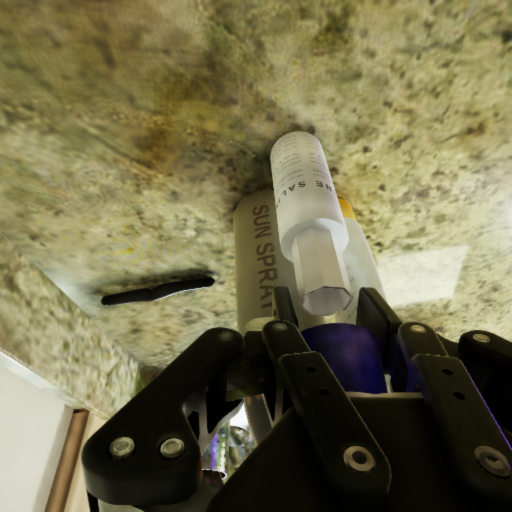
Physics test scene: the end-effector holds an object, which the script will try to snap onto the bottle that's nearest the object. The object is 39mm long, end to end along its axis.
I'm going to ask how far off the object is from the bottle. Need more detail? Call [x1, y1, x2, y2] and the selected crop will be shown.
[230, 250, 400, 420]
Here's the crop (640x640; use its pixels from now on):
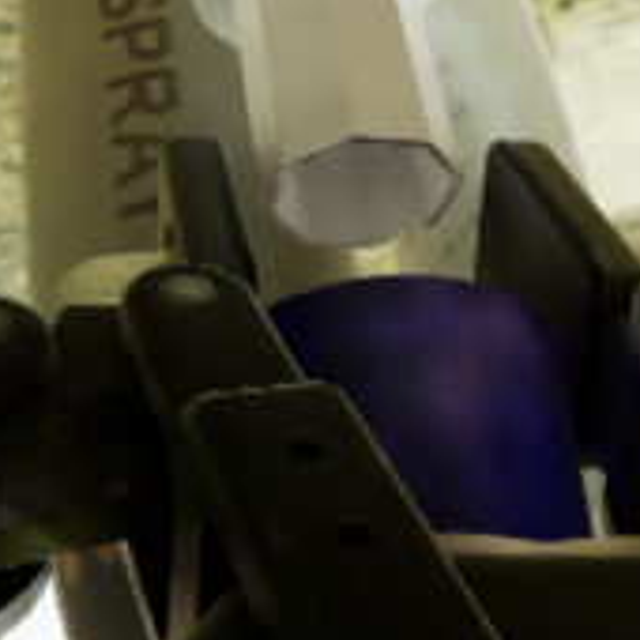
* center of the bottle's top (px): (362, 195)
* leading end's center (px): (385, 356)
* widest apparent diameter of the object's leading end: 331 px
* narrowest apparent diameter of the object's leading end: 152 px
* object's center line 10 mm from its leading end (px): (397, 444)
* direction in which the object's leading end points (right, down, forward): [0.01, -0.75, 0.66]
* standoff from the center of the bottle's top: 20.6 mm
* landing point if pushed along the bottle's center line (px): (353, 199)
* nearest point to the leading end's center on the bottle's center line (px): (395, 352)
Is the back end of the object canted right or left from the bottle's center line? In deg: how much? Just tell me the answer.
3 deg left
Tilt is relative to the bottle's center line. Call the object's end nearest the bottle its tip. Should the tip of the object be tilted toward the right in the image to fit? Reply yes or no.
no
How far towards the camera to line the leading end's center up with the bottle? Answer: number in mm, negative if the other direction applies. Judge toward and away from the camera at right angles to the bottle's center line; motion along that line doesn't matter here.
0.5
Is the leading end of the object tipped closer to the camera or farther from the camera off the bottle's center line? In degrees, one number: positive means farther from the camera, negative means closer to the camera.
0
